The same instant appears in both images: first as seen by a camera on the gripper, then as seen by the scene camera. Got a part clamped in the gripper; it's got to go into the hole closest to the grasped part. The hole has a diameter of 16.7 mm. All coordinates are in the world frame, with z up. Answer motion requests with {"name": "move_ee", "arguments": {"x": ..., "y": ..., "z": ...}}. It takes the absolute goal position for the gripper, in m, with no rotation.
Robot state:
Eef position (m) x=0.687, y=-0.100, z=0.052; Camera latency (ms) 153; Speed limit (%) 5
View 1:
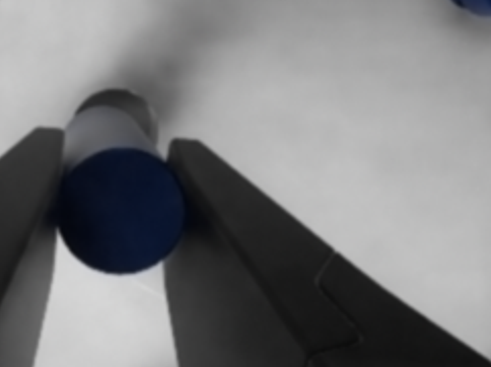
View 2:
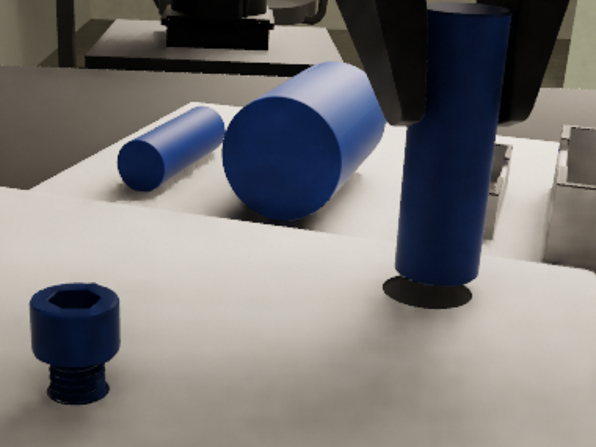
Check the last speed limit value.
5%
